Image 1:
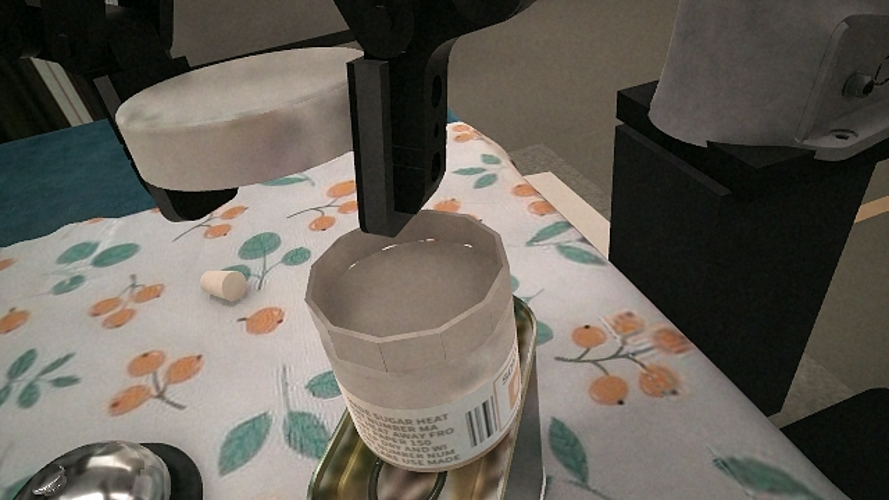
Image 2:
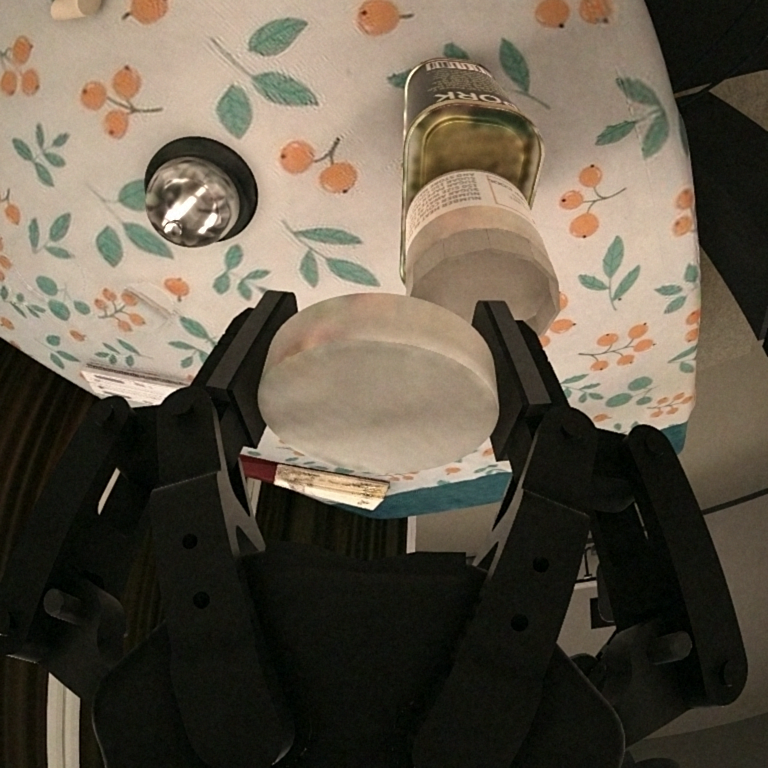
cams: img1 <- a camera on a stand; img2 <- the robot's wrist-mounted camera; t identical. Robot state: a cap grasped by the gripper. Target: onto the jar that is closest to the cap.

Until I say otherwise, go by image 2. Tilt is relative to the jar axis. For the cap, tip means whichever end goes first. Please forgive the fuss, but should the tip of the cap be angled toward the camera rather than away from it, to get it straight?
Yes
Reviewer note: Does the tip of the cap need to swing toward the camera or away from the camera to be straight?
The tip needs to swing 4° toward the camera.
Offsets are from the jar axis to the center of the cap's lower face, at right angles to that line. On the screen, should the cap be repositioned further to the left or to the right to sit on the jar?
It should be repositioned further to the right.
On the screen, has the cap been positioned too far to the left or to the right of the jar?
It has been positioned too far to the left.
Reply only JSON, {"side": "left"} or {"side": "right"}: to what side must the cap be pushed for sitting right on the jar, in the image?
{"side": "right"}
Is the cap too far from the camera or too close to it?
Too close to the camera, by 10.4 mm.
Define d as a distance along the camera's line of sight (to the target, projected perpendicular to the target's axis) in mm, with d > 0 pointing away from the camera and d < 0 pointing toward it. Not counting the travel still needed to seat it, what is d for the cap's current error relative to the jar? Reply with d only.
-10.4
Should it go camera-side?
No.
